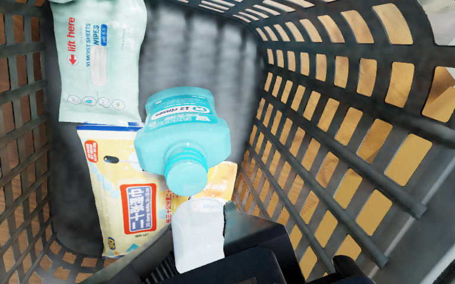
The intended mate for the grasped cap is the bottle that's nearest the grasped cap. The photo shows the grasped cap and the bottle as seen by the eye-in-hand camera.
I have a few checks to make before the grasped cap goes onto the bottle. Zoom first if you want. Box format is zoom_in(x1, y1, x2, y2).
zoom_in(100, 104, 280, 284)
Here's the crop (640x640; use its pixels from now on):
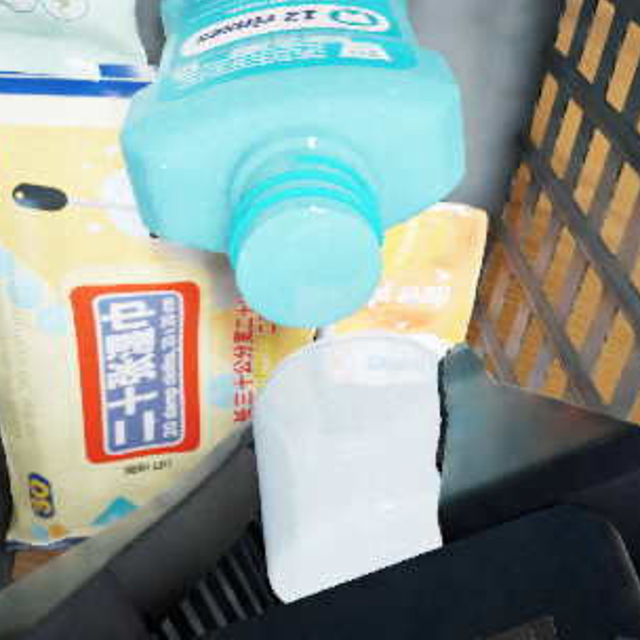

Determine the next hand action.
Tilt the grasped cap's back end 2.5° left and 12.5° toward the camera, pivoting on its leading end. Shift the grasped cap 4.9 mm left and 15.0 mm toward the camera. Then push it straight on.
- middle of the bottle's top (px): (311, 273)
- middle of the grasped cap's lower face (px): (351, 385)
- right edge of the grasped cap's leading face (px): (435, 369)
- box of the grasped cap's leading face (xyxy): [264, 329, 435, 435]
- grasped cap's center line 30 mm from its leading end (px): (381, 553)
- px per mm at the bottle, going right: 5.7
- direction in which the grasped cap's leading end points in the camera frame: [-0.24, -0.62, 0.75]
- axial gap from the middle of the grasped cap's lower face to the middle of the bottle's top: 13.6 mm
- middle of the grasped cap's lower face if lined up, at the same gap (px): (315, 321)
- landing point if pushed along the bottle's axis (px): (344, 335)
